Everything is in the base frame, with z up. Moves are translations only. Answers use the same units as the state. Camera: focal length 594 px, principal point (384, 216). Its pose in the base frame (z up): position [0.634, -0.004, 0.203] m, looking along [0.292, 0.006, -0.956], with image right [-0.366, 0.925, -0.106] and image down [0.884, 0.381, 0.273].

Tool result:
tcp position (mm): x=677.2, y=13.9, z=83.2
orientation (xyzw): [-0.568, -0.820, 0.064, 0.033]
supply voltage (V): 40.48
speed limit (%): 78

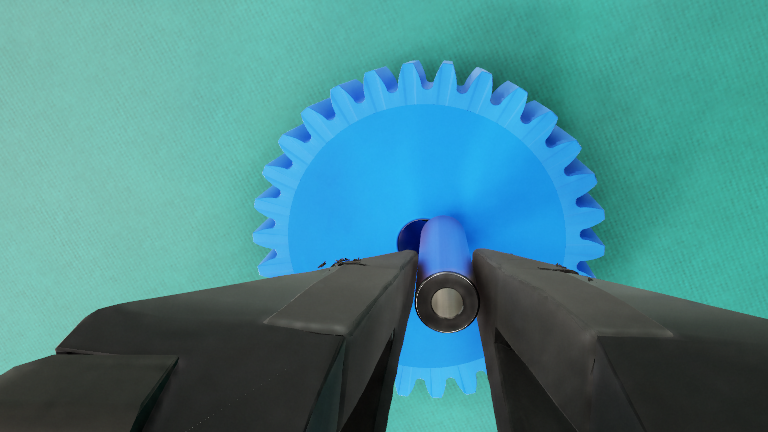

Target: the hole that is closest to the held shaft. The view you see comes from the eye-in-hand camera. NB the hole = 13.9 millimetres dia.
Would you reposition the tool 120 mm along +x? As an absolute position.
x=797.2, y=13.9, z=83.2
